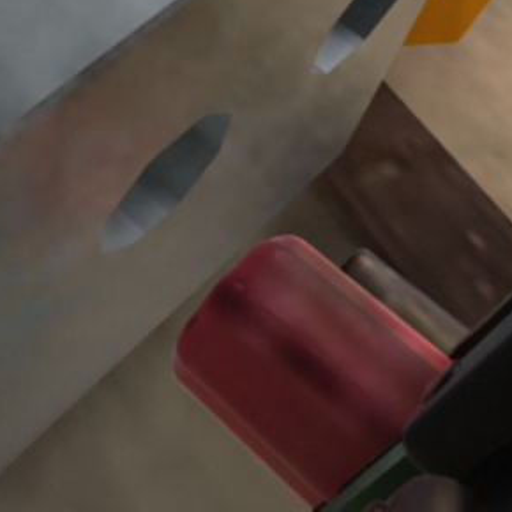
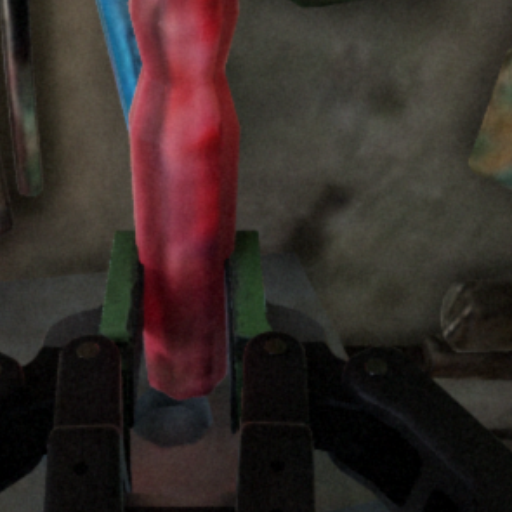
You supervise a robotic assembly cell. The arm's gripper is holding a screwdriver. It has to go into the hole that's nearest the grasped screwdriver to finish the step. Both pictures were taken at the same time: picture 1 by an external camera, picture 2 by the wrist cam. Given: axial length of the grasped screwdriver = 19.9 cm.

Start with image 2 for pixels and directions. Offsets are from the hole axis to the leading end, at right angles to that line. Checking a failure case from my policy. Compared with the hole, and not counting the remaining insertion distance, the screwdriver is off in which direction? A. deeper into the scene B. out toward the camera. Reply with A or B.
A
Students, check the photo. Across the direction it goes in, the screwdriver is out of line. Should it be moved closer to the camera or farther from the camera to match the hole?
Closer
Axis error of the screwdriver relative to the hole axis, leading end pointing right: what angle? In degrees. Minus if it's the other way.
1
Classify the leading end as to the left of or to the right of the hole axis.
Right
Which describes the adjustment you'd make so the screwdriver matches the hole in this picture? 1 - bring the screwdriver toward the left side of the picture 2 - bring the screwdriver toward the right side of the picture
1
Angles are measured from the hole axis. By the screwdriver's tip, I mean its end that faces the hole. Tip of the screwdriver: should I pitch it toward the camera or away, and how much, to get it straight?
Toward, 3°
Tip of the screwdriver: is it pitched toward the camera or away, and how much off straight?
Away, 3°
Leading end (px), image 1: (222, 296)
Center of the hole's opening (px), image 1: (166, 183)
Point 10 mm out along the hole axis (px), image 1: (222, 234)
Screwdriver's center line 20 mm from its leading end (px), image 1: (349, 407)
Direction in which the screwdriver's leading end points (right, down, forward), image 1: [-0.70, -0.59, 0.39]
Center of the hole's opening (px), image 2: (171, 414)
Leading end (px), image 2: (186, 372)
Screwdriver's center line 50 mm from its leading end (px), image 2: (182, 236)
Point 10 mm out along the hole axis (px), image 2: (170, 393)
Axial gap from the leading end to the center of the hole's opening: 15.3 mm
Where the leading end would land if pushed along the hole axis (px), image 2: (186, 406)
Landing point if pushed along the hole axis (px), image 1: (137, 216)
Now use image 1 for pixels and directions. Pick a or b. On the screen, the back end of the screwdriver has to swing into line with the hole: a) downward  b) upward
a
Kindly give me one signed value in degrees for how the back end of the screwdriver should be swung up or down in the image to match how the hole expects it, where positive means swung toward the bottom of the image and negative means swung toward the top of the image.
+2°
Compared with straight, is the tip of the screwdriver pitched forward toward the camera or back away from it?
The tip is pitched back away from the camera.
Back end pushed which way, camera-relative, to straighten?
Away from the camera.
